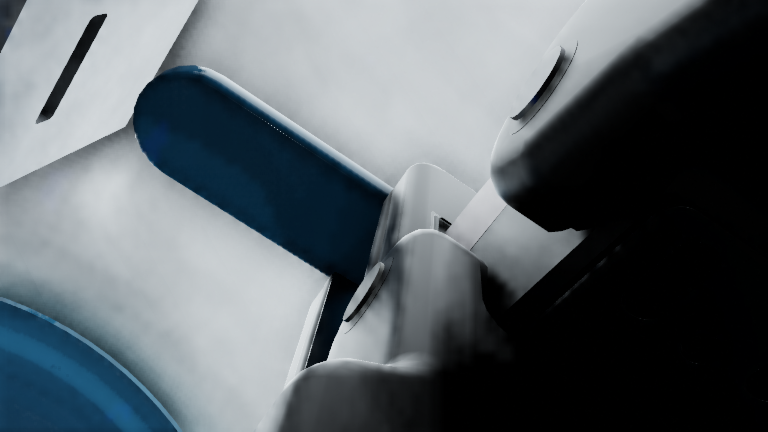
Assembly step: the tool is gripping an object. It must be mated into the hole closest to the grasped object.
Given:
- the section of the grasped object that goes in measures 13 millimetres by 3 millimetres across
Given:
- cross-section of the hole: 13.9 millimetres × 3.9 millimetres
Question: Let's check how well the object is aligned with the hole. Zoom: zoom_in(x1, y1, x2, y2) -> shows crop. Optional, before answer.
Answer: zoom_in(0, 0, 430, 430)
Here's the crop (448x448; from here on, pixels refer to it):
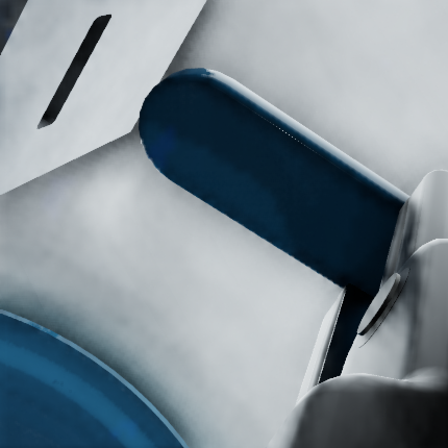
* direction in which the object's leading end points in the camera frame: [-0.83, -0.54, -0.13]
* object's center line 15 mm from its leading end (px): [270, 175]
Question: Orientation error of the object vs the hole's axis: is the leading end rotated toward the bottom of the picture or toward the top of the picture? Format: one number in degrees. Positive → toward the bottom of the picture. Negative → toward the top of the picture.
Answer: 2.1
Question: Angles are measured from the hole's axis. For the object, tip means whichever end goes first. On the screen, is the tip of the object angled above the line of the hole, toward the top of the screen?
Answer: No
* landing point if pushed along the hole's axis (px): [92, 57]
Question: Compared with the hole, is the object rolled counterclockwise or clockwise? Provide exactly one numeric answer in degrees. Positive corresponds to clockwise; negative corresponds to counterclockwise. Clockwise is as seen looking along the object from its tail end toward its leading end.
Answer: -5.0
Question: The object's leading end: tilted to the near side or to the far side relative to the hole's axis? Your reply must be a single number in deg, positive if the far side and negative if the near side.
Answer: -4.7
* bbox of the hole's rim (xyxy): [34, 13, 113, 130]
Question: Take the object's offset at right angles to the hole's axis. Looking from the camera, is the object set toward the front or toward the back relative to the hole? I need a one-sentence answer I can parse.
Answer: It is set toward the back.
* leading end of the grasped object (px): [147, 96]
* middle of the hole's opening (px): [73, 72]
